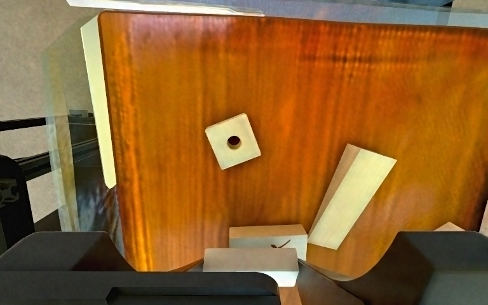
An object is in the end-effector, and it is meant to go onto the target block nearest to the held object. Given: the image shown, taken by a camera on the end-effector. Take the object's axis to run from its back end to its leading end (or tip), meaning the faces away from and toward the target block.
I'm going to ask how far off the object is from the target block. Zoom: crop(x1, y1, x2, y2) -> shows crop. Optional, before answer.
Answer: crop(140, 105, 340, 305)
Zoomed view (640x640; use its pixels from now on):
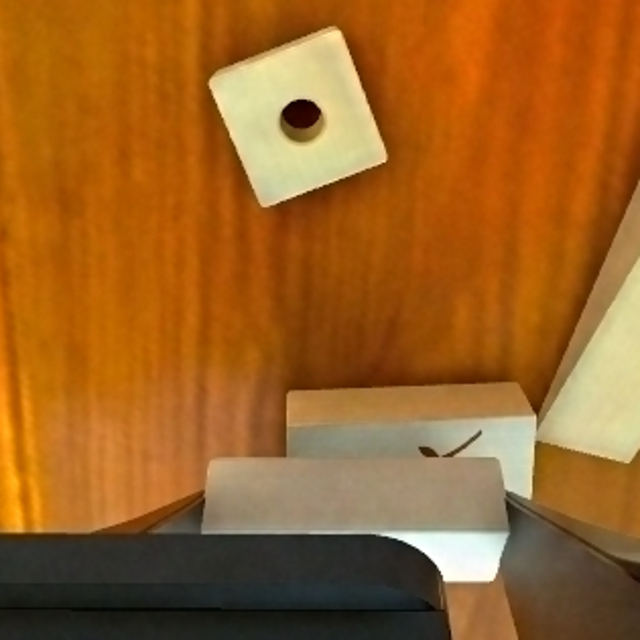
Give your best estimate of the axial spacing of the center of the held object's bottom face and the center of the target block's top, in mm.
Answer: 12.3
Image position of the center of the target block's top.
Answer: (411, 473)
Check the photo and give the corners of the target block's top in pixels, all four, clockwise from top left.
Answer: (284, 424), (538, 413), (531, 518), (288, 530)
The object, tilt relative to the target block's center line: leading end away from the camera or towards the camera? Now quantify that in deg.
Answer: 26° towards
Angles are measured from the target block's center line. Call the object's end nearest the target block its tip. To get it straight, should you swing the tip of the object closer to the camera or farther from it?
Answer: farther
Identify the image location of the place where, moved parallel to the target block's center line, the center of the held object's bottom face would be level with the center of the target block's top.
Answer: (350, 449)
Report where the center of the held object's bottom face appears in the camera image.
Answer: (354, 485)
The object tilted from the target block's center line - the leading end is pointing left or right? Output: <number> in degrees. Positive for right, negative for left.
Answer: 7
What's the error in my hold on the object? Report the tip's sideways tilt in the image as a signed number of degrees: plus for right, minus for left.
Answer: 7°
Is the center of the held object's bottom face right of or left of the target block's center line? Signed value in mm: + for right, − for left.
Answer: -13.9
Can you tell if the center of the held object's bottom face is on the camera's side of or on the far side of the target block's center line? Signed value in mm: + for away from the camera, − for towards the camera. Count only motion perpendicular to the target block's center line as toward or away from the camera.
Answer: -9.6
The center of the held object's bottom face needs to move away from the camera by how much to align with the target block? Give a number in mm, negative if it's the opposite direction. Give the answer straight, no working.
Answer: 9.6
